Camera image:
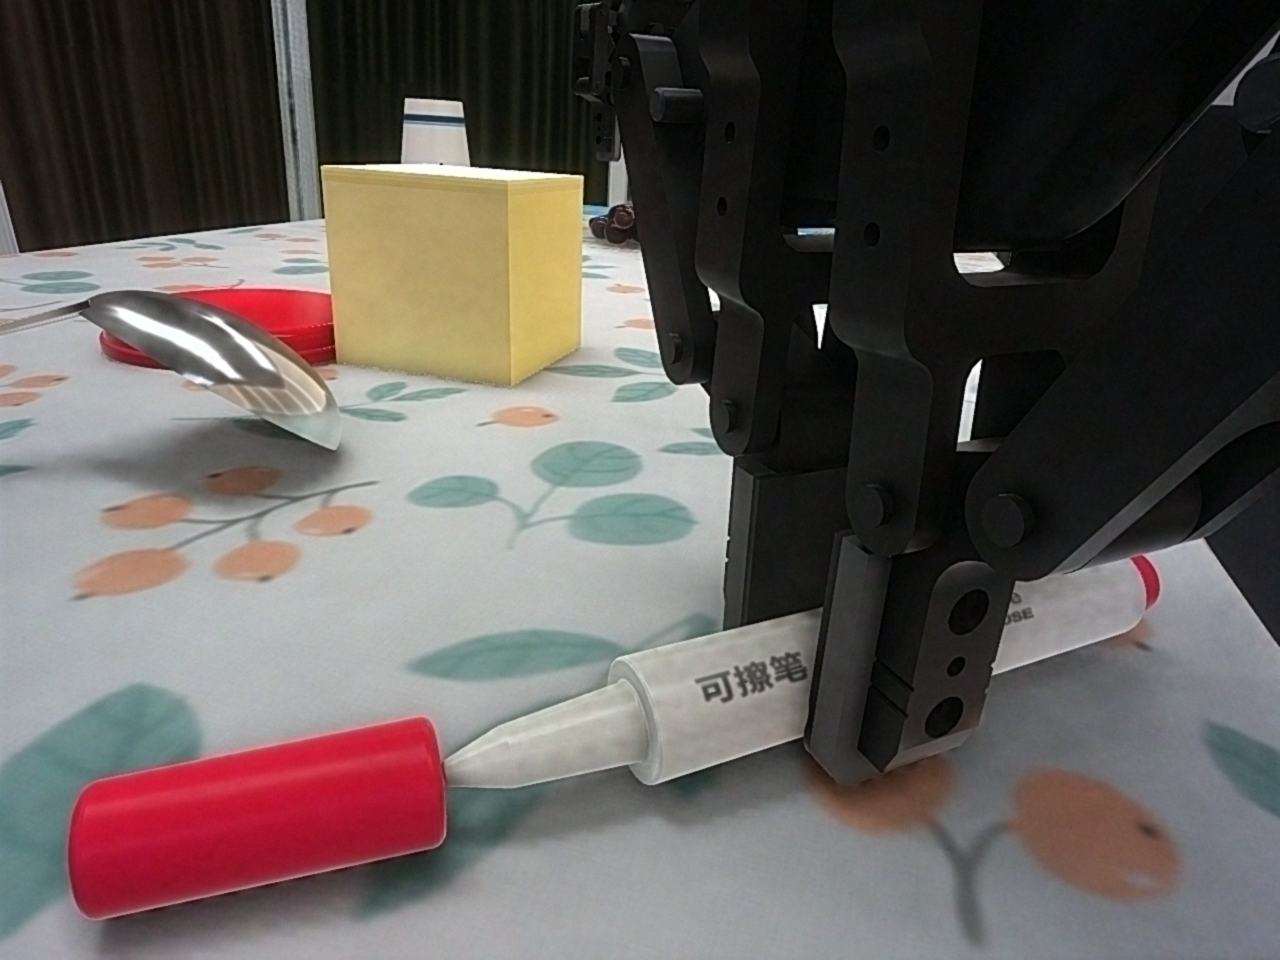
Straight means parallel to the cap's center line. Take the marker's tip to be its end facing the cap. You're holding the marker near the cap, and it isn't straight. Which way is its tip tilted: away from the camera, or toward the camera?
toward
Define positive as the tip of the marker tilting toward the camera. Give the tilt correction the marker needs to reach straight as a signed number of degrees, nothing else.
-2
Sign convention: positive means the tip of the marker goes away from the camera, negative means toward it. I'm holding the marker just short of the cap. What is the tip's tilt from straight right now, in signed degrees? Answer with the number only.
-2
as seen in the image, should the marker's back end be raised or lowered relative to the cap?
it should be lowered.
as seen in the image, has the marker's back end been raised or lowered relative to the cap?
it's been raised.
